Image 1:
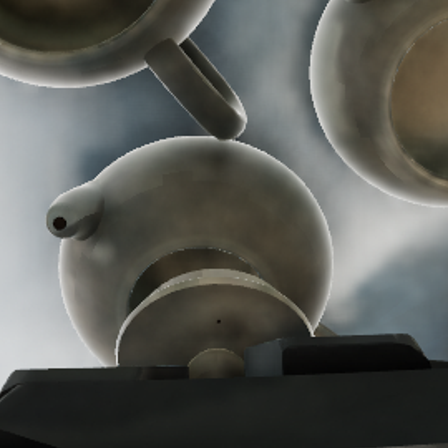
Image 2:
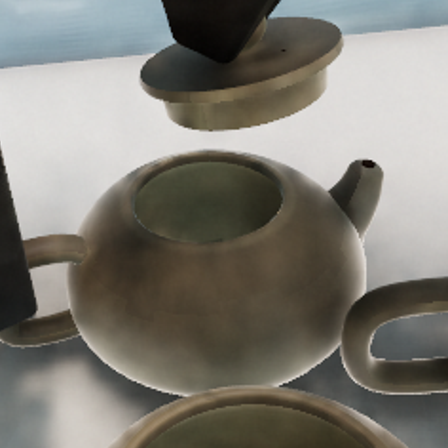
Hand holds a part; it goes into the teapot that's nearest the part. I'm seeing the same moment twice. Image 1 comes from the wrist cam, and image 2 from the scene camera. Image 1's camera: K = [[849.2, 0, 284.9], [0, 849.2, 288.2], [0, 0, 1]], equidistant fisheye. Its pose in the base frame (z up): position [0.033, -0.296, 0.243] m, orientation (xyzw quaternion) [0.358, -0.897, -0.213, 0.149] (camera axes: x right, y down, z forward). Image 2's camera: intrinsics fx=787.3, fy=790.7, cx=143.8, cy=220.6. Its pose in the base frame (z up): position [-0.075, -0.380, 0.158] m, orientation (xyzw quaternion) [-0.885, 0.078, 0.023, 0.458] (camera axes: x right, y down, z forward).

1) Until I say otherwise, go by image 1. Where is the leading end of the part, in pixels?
(214, 328)
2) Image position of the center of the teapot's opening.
(199, 313)
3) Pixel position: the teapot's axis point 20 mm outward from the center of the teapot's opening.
(201, 353)
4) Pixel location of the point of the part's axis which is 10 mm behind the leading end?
(216, 358)
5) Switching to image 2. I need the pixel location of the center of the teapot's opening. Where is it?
(206, 195)
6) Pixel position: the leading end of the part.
(246, 96)
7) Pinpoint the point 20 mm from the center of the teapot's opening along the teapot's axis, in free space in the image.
(200, 128)
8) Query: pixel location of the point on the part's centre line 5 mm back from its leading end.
(242, 75)
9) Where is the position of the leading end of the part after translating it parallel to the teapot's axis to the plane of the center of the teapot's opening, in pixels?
(251, 219)
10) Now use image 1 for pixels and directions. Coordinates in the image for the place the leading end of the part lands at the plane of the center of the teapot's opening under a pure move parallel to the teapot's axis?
(209, 261)
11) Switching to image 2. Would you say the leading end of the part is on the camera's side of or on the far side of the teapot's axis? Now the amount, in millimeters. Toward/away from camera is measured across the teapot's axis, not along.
11.8 mm to the camera's side
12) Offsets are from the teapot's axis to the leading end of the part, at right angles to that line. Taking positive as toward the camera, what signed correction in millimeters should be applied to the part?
-11.8 mm
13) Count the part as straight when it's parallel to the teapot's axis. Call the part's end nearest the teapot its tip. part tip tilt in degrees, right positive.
7
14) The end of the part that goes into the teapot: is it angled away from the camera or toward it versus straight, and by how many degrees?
Toward the camera, 7°
